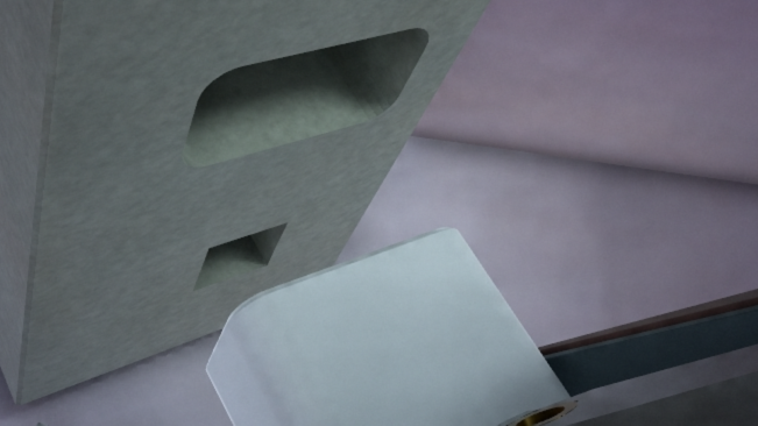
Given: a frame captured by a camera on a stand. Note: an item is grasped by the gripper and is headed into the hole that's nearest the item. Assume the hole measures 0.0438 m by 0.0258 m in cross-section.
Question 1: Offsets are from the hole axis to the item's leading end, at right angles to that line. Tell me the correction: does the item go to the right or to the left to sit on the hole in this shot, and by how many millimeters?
To the right, 12.9 millimeters
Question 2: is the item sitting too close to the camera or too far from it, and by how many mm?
too far from the camera, 4.2 mm
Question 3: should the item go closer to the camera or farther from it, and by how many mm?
closer to the camera, 4.2 mm
